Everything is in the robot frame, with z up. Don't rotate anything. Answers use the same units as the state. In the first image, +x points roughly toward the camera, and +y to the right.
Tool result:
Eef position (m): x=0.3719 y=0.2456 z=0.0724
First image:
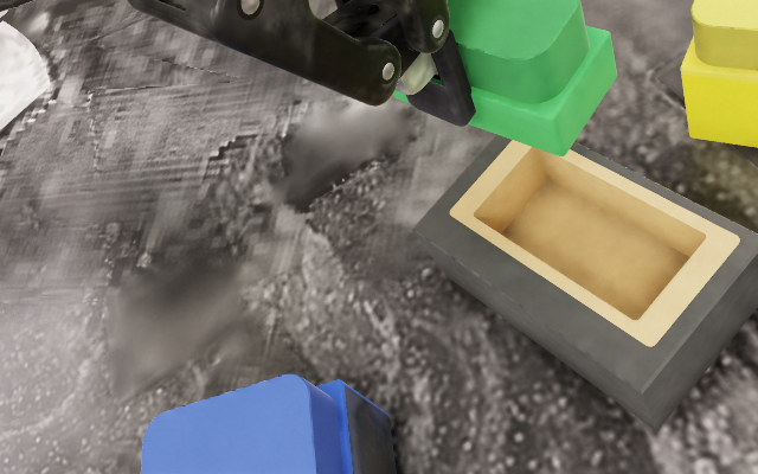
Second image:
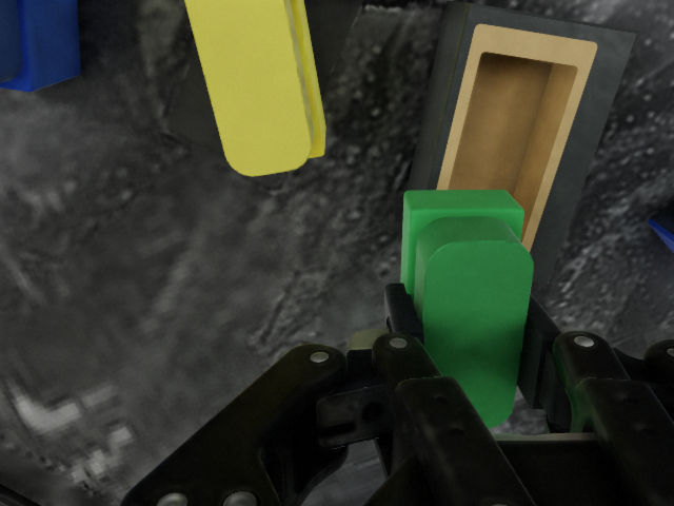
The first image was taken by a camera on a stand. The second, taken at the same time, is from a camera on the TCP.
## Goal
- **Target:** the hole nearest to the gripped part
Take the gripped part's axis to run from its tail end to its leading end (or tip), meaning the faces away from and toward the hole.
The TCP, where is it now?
x=0.3719 y=0.2456 z=0.0724

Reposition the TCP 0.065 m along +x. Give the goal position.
x=0.4369 y=0.2456 z=0.0724
